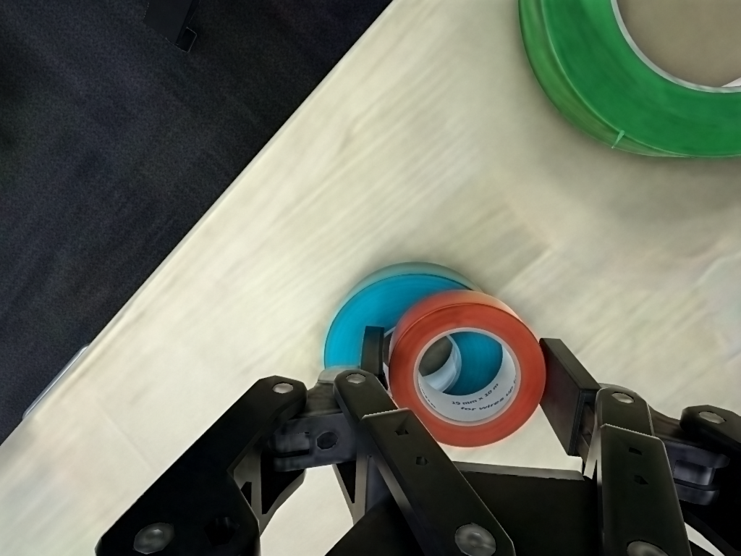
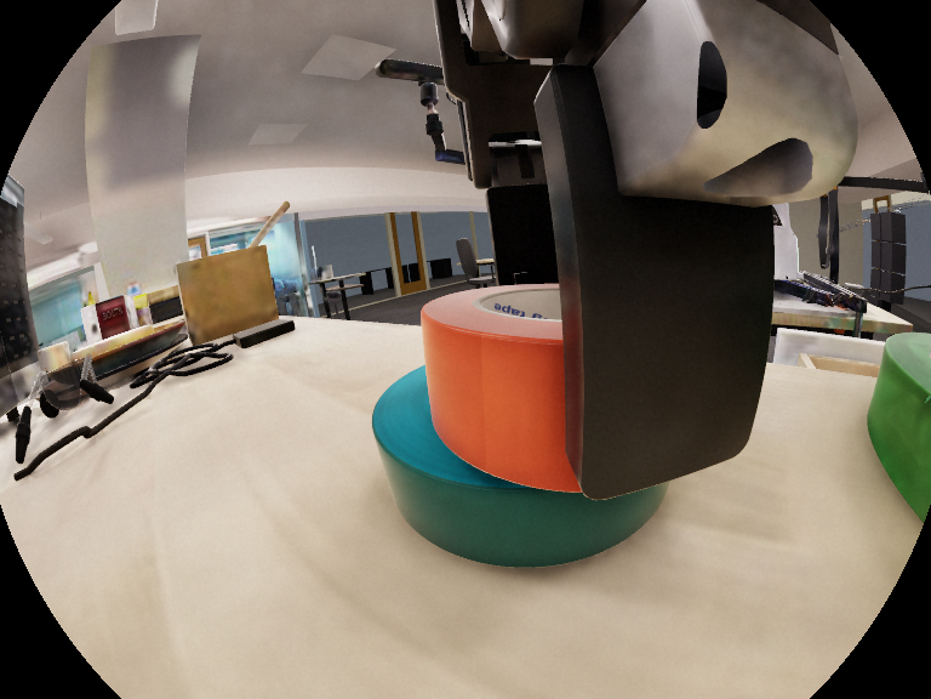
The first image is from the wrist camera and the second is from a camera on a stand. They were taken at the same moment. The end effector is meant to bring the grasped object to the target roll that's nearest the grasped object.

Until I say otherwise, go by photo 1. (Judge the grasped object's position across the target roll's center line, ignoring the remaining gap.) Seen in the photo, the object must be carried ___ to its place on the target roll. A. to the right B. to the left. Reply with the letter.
B
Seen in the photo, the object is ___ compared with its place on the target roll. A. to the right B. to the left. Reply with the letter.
A
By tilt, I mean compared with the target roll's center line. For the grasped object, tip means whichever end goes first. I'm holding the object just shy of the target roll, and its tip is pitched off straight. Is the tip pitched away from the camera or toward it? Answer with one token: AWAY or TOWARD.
AWAY
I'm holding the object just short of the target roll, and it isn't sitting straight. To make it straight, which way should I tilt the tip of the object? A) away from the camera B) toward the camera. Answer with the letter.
B
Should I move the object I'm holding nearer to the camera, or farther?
I should move it farther.
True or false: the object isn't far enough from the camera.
True
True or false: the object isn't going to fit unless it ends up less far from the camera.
False
